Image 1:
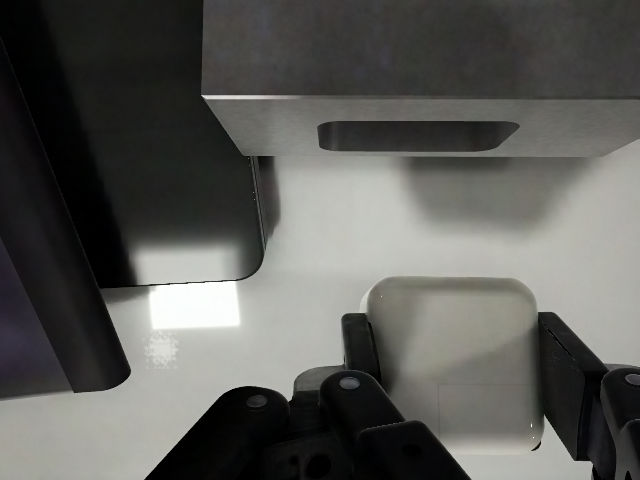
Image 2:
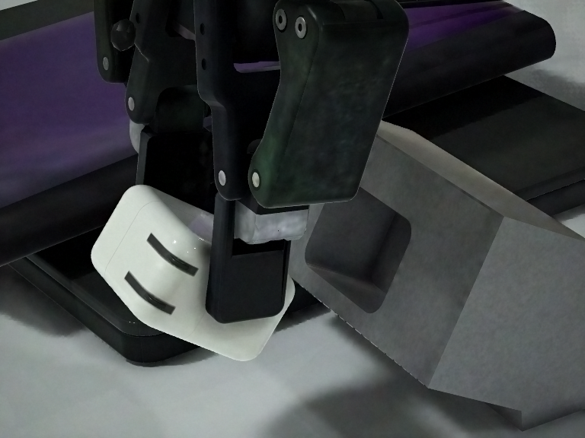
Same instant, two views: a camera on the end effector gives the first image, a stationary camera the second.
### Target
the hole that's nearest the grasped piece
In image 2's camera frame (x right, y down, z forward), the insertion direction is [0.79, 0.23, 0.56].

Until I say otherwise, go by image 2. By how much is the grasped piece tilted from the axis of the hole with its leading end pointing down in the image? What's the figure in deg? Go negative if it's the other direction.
+7
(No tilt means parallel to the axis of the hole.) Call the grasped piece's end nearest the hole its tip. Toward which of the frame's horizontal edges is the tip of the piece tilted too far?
Toward the bottom edge
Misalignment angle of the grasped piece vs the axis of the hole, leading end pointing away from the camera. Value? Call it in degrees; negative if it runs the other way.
+2
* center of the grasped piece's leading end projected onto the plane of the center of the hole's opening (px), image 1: (442, 156)
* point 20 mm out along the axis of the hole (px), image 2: (304, 228)
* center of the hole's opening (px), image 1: (412, 137)
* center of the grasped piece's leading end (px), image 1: (443, 281)
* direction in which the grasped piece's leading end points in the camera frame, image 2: [0.74, 0.34, 0.58]
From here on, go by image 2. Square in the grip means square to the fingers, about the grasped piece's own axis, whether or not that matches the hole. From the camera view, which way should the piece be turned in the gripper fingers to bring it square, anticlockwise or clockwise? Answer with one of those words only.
anticlockwise
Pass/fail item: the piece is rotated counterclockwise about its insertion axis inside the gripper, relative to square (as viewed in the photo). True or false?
False
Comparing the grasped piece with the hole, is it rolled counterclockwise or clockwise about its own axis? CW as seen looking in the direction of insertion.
clockwise
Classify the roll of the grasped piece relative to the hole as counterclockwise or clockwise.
clockwise
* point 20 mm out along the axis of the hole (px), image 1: (412, 217)
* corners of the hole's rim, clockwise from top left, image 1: (316, 120), (526, 121), (491, 151), (319, 151)
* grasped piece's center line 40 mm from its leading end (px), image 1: (447, 429)
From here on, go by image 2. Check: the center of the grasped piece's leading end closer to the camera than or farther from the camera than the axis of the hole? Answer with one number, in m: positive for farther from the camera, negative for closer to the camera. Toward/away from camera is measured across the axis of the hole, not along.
-0.0057
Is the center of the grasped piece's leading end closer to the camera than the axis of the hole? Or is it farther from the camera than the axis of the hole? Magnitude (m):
closer, 0.0057 m
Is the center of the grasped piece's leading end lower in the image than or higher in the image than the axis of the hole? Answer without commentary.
lower
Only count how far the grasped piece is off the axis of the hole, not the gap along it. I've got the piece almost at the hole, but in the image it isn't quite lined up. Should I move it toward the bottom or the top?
top
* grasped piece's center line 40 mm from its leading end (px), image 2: (144, 252)
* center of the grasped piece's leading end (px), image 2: (251, 297)
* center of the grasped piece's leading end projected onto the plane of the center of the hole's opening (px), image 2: (346, 321)
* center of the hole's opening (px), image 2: (356, 243)
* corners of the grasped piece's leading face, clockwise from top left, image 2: (245, 233), (303, 290), (258, 364), (203, 303)
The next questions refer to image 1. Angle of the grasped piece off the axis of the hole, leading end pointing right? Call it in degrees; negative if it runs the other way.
-1
